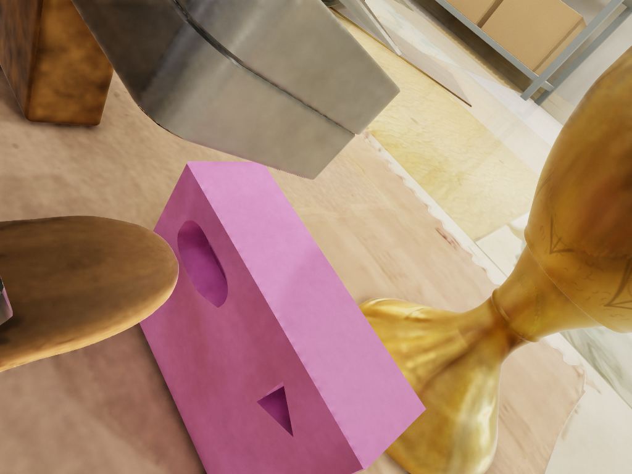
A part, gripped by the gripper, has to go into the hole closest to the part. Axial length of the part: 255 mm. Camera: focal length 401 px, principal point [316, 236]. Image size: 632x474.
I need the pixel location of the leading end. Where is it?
[173, 259]
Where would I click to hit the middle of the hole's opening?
[201, 264]
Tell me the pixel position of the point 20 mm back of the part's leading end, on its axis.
[109, 272]
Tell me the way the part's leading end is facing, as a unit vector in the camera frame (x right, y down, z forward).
[0.66, -0.14, 0.74]
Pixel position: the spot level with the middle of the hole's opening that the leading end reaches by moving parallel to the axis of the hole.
[198, 254]
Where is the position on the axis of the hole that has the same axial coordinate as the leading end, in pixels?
[176, 269]
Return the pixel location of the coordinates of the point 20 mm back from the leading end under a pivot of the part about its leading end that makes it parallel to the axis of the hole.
[109, 271]
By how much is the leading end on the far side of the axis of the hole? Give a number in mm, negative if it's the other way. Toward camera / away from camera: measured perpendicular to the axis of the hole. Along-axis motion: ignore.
1
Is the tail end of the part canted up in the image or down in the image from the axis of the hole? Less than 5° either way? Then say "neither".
neither
